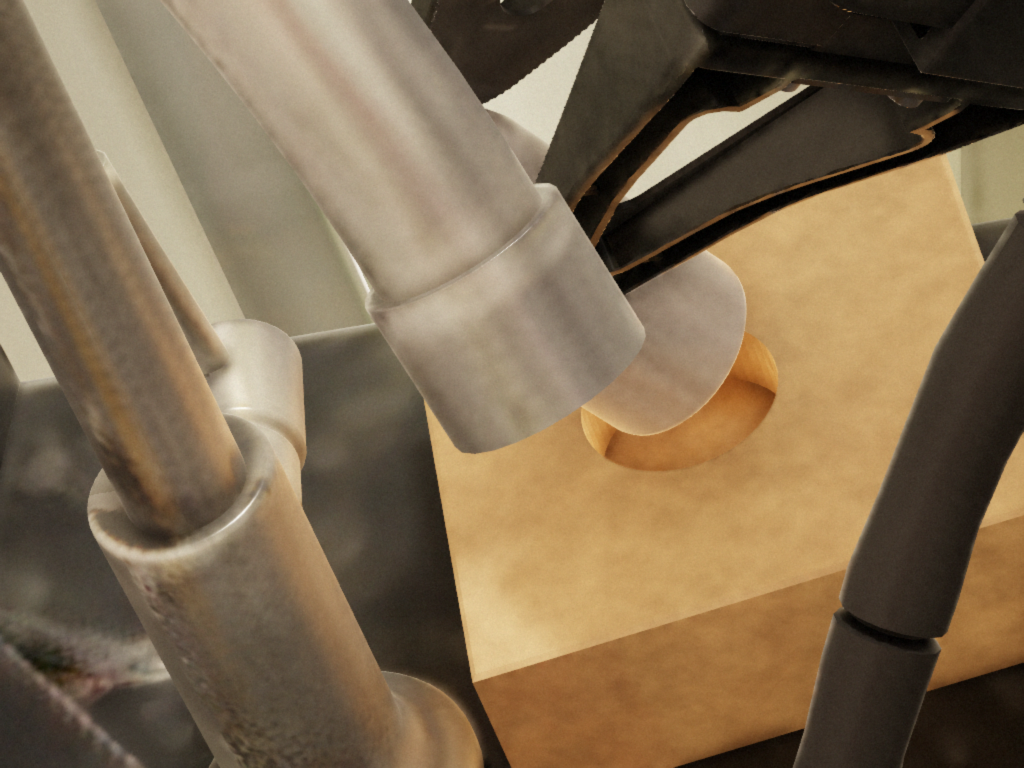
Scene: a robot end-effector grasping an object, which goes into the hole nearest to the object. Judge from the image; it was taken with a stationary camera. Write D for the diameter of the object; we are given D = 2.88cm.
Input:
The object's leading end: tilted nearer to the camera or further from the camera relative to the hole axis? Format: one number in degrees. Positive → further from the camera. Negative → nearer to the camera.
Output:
2
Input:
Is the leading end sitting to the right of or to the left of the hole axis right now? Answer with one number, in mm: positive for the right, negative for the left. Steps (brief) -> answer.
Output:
Leading end at [677, 350], hole at [678, 395]
Gap along the axis ≈ 8.3 mm
Pushed straight in, it lands at [691, 389]
Its miss has a component of 14.1 px to the right
Scale that way ≈ 6.8 px/mm
Offset = 14.1 / 6.8 = 2.1 mm
Answer: 2.1
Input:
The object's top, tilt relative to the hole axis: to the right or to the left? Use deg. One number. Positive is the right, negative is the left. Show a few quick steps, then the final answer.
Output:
Leading end at [677, 350]
10 mm back along its center line: [631, 320]
If it were straight, that would be at [659, 302]
The difference has a component of 33.2 px to the left
At about 6.95 px/mm, that's 33.2 / 6.95 = 4.8 mm
Its top leans asin(4.8 / 10) = 29° that way, so its leading end points to the right
Answer: -29
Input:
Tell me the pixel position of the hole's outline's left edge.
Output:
[583, 430]
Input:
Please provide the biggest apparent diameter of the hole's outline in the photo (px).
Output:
204
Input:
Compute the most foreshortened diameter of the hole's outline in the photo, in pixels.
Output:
139
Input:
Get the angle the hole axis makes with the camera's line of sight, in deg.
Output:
47
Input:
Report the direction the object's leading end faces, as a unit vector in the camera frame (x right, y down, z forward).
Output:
[0.69, 0.42, 0.58]
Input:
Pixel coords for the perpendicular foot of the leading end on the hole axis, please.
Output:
[664, 356]
